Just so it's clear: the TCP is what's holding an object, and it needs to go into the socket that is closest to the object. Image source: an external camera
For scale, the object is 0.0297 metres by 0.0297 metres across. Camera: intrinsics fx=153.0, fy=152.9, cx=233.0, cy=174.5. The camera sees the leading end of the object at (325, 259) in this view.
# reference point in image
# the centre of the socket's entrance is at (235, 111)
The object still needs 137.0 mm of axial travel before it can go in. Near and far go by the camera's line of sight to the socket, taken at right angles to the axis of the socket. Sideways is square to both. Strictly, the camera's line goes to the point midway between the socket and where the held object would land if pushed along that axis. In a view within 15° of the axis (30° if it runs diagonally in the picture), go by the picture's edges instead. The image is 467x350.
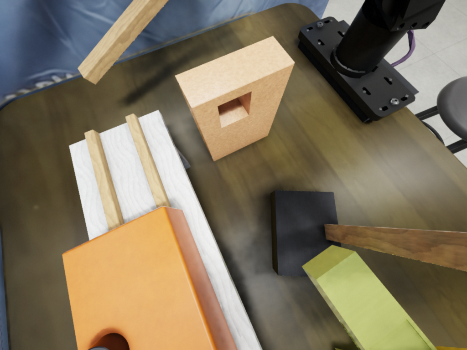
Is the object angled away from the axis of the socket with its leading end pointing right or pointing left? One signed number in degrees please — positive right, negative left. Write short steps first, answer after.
Leading end at (325, 259)
50 mm back along its center line: (386, 341)
If it were straight, that would be at (374, 340)
The difference has a component of 10.2 px right
At about 1.79 px/mm, that's 10.2 / 1.79 = 5.7 mm
Its tail end leans asin(5.7 / 50) = 7° that way, so its leading end points left
=> -7
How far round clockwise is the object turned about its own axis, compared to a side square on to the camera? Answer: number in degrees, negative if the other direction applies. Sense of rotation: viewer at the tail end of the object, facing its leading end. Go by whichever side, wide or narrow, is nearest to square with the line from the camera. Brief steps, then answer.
Across its leading end, its midline runs from (307, 272) to (342, 247)
Square to the camera, that would run from (306, 270) to (344, 248)
So it's rolled about 12° clockwise
=> 12
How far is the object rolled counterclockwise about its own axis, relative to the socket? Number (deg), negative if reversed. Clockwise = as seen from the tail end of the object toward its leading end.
4
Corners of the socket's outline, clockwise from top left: (217, 106), (251, 91), (248, 115), (221, 128)
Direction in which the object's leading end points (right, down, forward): [-0.53, -0.79, 0.32]
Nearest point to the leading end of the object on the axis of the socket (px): (325, 259)
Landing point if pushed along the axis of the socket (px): (235, 111)
